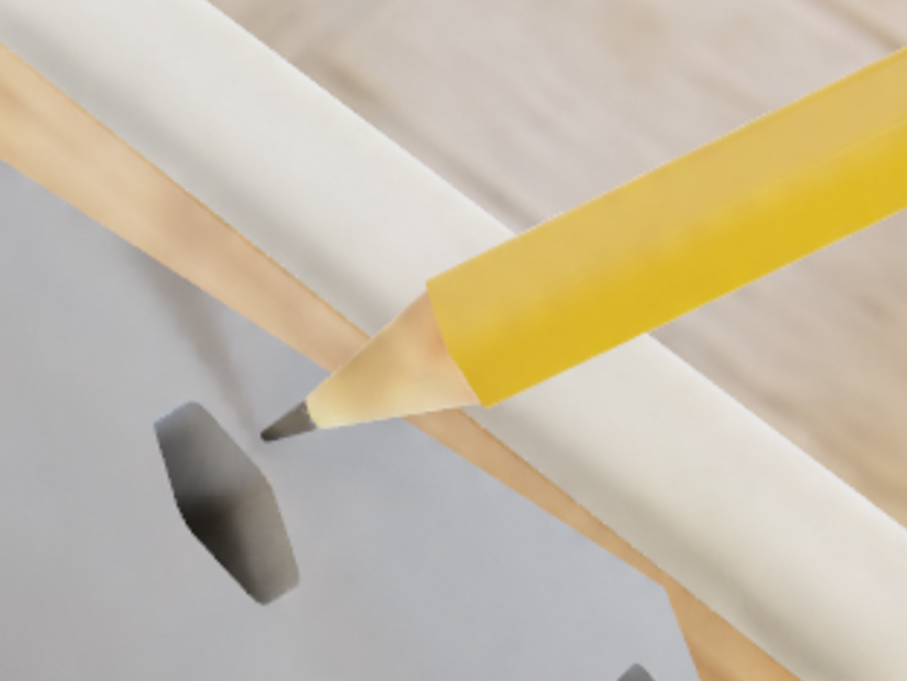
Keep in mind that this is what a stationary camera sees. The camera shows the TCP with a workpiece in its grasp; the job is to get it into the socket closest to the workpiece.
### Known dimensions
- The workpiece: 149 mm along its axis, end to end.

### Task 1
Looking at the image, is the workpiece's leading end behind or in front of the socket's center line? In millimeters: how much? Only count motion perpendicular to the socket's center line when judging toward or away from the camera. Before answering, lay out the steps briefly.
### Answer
Leading end at (262, 437), socket at (228, 501)
Gap along the axis ≈ 0.3 mm
Pushed straight in, it lands at (257, 440)
Its miss has a component of 56.2 px away from the viewer
Scale that way ≈ 7.29 px/mm
Offset = 56.2 / 7.29 = 7.7 mm
Answer: 7.7 mm behind
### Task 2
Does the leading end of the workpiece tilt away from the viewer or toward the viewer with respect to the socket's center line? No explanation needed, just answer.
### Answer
toward
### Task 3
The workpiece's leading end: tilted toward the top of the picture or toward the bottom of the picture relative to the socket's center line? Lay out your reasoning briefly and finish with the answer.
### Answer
Leading end at (262, 437)
30 mm back along its center line: (779, 188)
If it were straight, that would be at (749, 146)
The difference has a component of 51.6 px toward the bottom of the picture
At about 19.9 px/mm, that's 51.6 / 19.9 = 2.6 mm
Its back end leans asin(2.6 / 30) = 5° that way, so its leading end points toward the top of the picture
Answer: up
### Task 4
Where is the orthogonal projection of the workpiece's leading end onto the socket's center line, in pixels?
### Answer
(232, 498)
